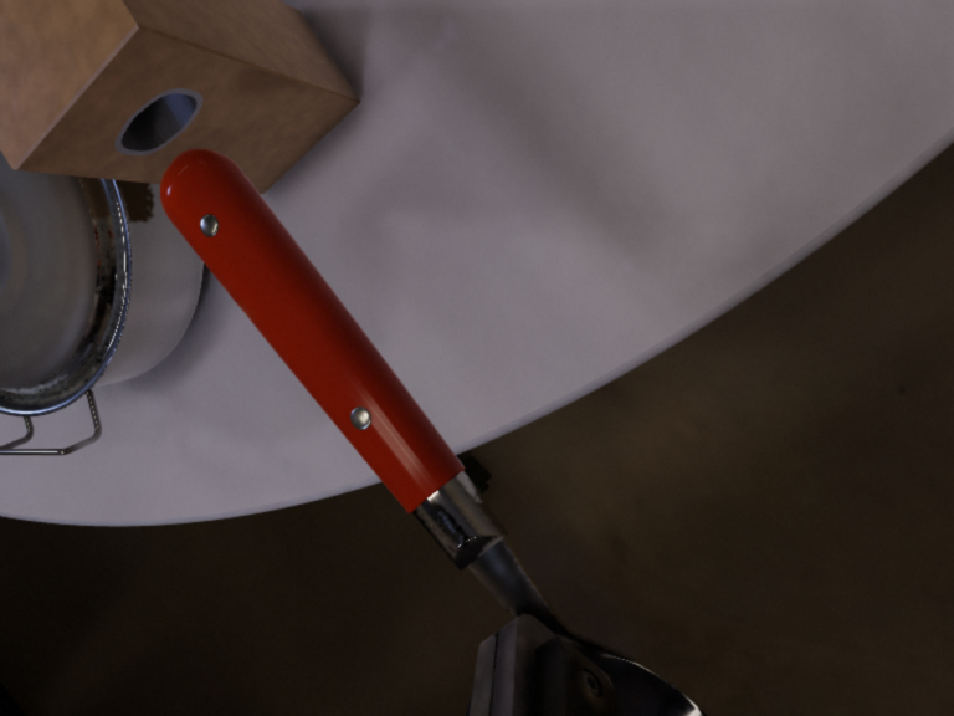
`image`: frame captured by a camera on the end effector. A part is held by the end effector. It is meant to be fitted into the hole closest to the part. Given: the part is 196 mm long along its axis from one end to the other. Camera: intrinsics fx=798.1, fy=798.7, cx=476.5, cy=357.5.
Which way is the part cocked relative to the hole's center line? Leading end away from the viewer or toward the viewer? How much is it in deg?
Away, 3.2 deg
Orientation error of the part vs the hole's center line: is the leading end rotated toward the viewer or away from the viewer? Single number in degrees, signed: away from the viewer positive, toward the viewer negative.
+3.2
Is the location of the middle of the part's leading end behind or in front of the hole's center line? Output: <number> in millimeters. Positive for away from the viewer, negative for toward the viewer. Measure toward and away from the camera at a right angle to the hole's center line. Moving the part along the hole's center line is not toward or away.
-8
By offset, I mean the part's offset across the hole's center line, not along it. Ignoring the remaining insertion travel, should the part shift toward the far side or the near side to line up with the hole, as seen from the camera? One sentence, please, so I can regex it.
It should shift toward the far side.
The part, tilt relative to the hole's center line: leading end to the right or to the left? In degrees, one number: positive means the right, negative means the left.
-5.0
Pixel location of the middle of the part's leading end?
(179, 161)
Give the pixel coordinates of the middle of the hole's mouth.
(159, 123)
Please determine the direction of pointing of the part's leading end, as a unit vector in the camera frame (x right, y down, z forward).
[-0.63, -0.77, 0.13]
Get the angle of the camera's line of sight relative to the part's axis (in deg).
59.5 deg
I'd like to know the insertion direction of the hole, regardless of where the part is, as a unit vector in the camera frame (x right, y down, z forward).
[-0.55, -0.83, 0.09]
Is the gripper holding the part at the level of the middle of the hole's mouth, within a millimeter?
No
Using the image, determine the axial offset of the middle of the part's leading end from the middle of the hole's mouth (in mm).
14 mm
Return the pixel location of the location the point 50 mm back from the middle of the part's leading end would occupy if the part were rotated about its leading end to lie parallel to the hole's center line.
(306, 358)
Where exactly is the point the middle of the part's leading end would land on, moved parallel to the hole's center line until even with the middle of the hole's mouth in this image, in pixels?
(144, 107)
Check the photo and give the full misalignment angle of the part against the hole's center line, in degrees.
6.0 deg
